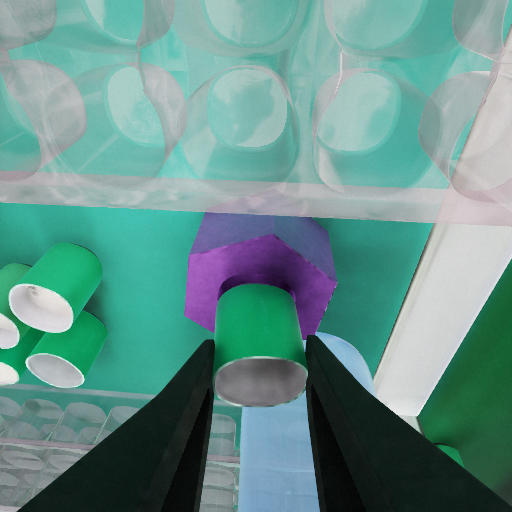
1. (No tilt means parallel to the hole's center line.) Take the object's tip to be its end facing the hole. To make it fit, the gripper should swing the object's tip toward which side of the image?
Right
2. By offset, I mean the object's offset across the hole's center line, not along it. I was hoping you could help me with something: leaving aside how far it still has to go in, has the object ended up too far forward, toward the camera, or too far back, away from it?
forward
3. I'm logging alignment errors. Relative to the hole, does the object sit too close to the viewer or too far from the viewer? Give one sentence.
It sits too close to the viewer.
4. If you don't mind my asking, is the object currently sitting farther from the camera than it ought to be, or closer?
closer
